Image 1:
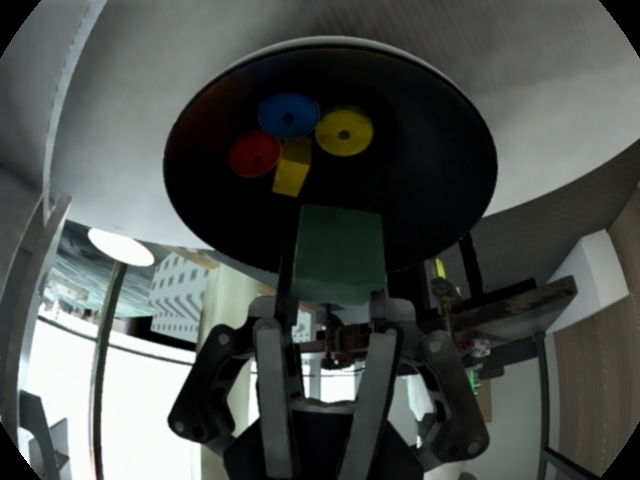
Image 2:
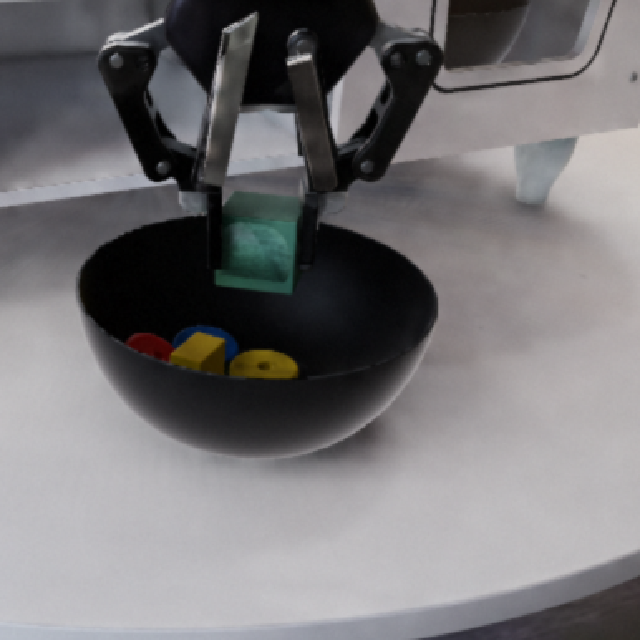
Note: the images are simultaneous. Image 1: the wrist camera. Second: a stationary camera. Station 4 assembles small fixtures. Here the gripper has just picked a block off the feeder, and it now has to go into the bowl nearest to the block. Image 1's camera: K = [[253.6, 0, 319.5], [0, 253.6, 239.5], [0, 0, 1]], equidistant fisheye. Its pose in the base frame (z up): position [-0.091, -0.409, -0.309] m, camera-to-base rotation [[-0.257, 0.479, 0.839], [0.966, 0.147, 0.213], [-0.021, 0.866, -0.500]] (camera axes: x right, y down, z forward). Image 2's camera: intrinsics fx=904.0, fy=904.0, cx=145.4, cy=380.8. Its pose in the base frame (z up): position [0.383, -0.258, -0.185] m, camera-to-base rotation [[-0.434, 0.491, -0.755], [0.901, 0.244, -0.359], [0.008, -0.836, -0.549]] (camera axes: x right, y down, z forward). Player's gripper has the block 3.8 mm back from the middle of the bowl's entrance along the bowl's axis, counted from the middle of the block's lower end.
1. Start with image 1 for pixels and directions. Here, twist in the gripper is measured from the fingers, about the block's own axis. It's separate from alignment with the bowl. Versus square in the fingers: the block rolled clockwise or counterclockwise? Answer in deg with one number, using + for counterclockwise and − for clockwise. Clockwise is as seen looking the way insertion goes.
-14

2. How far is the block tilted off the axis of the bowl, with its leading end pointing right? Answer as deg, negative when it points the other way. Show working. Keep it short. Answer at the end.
Leading end at (336, 225)
30 mm back along its center line: (334, 282)
If it were straight, that would be at (336, 282)
The difference has a component of 2.3 px left
At about 2.24 px/mm, that's 2.3 / 2.24 = 1.0 mm
Its rear end leans asin(1.0 / 30) = 2° that way, so its leading end points right
Answer: 2

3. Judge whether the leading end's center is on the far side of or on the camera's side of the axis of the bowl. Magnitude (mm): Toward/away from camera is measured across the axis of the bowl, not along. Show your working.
Image 1: leading end at (336, 225), bowl at (330, 219)
Image 2: leading end at (260, 276), bowl at (254, 282)
Let g be the gap along the axis, d the offset away from image 1's camera, and s the offset to the right in image 1
s ≈ 2.8 mm
In image 1 it looks 3.4 mm out along the axis: 0.82 g + 0.57 d - 0.01 s = 3.4
In image 2 it looks 3.1 mm out along the axis: 0.89 g - 0.45 d = 3.1
Solving: g = 3.8 mm, d = 0.6 mm
Answer: 0.6 mm to the far side
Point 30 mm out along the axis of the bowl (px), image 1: (330, 274)
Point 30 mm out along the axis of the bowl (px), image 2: (259, 224)
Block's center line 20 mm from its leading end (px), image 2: (262, 237)
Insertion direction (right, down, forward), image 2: [-0.01, 0.84, 0.55]
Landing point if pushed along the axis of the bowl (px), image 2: (260, 283)
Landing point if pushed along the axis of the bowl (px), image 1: (336, 219)

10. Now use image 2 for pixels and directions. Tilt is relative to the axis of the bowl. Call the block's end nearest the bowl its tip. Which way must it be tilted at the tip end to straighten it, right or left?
left

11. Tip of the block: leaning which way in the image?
Right
